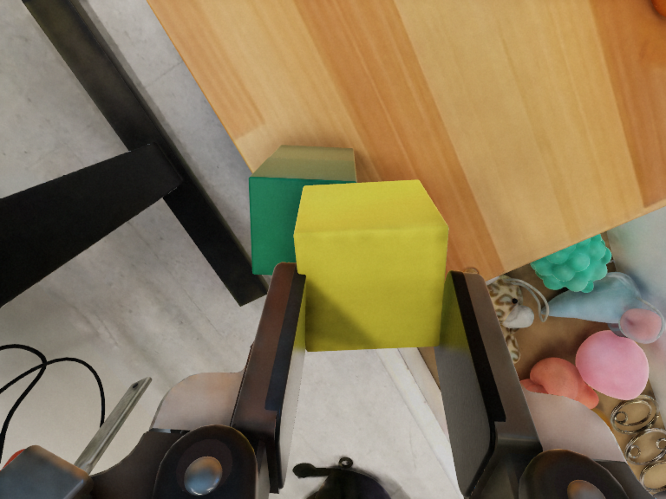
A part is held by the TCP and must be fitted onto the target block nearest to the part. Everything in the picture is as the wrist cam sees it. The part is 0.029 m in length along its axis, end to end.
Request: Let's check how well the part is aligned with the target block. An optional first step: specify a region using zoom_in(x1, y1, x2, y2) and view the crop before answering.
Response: zoom_in(200, 60, 560, 420)
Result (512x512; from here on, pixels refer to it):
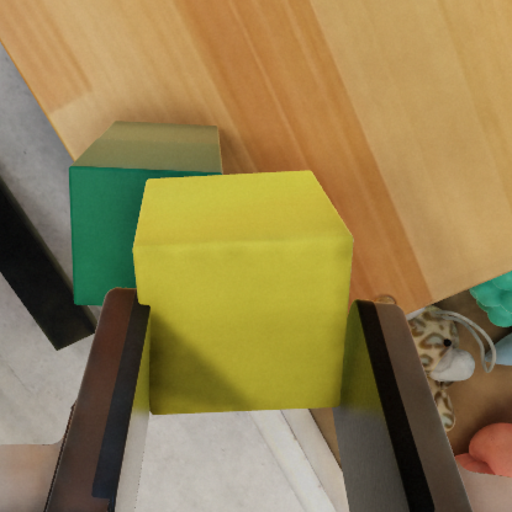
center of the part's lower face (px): x=230, y=247
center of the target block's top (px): x=144, y=243
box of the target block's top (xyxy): [66, 165, 224, 313]
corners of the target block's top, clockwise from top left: x=66, y=165, x=224, y=172, x=215, y=313, x=72, y=306
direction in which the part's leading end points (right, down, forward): [0.00, -0.45, 0.89]
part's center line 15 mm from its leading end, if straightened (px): x=233, y=280
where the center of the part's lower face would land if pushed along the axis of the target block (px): x=229, y=239
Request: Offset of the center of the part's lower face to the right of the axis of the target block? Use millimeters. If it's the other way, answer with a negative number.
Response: 16
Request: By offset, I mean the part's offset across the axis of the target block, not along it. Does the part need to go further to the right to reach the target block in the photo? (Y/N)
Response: N
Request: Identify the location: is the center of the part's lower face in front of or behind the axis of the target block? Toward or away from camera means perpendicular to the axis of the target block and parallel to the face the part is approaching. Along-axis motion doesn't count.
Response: in front
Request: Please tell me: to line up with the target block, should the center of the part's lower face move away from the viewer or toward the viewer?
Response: away
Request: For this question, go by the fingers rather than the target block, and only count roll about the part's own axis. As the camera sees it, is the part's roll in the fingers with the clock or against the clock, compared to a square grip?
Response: against the clock
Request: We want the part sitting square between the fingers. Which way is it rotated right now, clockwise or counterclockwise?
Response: Right now it's rotated counterclockwise, by 6°.
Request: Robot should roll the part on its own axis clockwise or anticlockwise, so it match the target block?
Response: clockwise
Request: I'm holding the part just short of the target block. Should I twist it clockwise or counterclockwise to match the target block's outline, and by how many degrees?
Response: Clockwise, 5 degrees.
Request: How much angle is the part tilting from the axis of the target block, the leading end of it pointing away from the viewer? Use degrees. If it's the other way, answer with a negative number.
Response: -4
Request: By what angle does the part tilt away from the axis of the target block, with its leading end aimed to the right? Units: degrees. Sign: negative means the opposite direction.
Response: -2
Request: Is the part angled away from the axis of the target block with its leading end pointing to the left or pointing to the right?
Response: left
